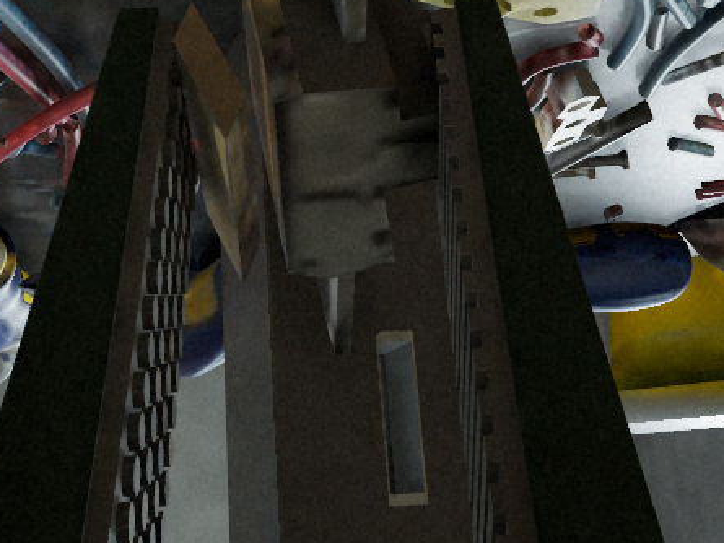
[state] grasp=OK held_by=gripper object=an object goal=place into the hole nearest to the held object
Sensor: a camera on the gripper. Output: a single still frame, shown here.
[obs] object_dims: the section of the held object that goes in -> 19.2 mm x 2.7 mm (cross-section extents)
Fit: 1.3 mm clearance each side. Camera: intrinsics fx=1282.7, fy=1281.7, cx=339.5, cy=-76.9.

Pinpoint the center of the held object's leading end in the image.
(329, 298)
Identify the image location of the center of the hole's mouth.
(401, 415)
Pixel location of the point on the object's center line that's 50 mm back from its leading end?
(324, 67)
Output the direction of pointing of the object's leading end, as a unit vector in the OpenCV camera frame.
[0.01, 0.75, 0.66]
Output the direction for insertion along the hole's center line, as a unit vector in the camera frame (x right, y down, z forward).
[-0.27, 0.43, 0.86]
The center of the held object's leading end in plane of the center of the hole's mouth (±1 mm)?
no
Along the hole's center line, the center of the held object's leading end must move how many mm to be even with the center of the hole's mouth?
12.4 mm
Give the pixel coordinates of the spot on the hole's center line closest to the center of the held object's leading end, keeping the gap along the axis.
(427, 406)
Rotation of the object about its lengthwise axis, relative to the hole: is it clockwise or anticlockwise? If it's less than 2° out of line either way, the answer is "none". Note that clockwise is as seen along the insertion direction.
anticlockwise
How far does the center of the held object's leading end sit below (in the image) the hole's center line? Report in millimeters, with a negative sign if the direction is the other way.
-19.7
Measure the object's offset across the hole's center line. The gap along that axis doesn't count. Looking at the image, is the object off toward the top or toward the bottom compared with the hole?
It's off toward the top of the image.
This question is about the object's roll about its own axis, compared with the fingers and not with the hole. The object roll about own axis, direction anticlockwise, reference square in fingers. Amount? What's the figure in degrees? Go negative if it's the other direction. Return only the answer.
11.1
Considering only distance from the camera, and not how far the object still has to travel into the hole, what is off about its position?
It is too close to the camera
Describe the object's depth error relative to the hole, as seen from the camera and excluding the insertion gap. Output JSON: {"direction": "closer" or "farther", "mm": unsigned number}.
{"direction": "closer", "mm": 6.8}
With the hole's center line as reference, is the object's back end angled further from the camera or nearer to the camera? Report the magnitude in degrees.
nearer, 3.6°
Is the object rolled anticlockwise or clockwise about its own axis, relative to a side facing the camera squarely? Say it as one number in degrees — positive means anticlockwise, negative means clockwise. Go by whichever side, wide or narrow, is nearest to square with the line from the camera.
11.3
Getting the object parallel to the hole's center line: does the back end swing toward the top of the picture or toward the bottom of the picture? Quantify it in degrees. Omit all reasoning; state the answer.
down, 26.7°
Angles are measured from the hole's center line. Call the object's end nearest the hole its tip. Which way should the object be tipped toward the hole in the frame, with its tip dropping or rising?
rising
